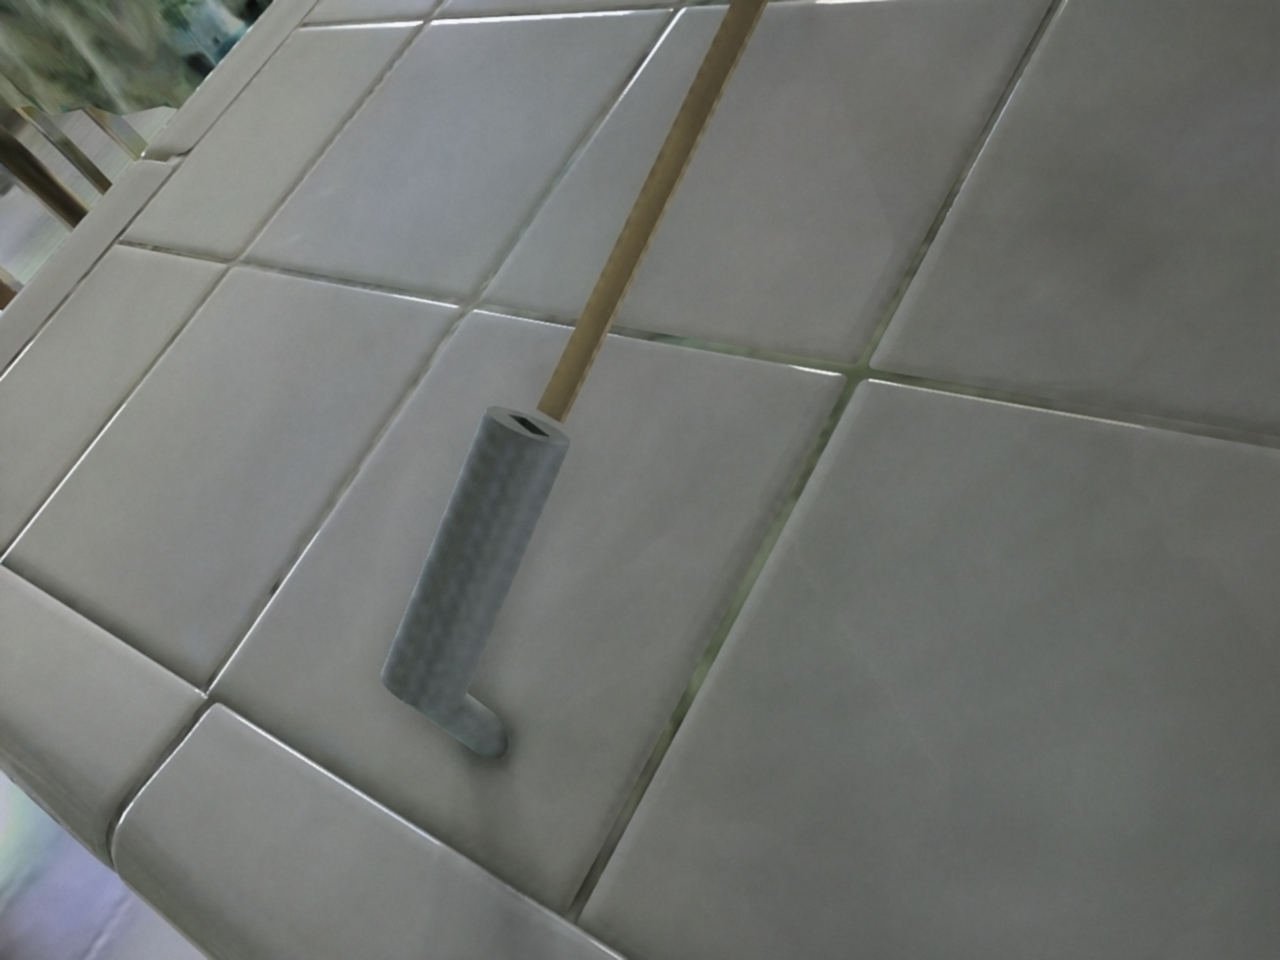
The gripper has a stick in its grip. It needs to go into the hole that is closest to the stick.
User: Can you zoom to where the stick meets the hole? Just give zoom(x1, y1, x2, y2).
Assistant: zoom(370, 230, 660, 520)
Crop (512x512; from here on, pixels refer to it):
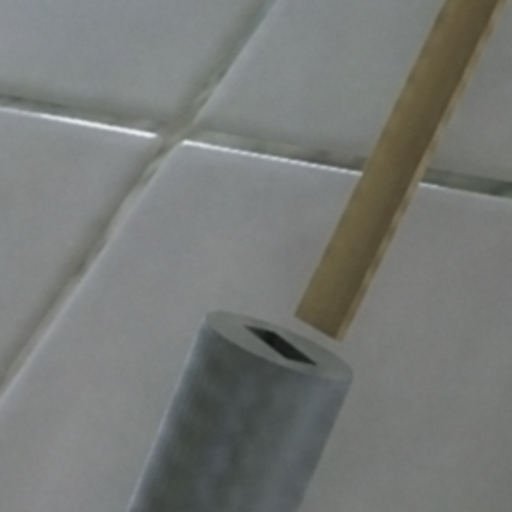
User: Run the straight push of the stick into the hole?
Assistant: No. Tilt the stick's back end 3° left and 6° closer to the camera, pivoting on its leading end. Twist it 14° clockwise, as seen from its back end. Move the stick 2.6 mm left and 2.7 mm farther from the camera. Then guide it straight in.
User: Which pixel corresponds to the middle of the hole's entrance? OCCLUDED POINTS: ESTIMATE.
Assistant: (280, 345)
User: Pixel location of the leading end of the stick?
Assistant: (317, 328)
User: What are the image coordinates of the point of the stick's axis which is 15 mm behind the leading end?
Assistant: (389, 179)
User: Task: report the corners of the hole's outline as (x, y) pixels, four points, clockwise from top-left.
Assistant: (241, 324), (273, 331), (319, 365), (286, 359)
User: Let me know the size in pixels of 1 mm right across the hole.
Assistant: 10.9
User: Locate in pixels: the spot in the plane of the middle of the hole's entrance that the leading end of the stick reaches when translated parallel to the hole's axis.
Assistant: (303, 361)
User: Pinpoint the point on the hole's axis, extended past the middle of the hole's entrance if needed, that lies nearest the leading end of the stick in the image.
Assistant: (293, 312)
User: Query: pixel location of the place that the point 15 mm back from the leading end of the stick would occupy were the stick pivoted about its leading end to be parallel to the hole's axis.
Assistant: (380, 176)
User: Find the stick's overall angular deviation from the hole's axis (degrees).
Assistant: 7
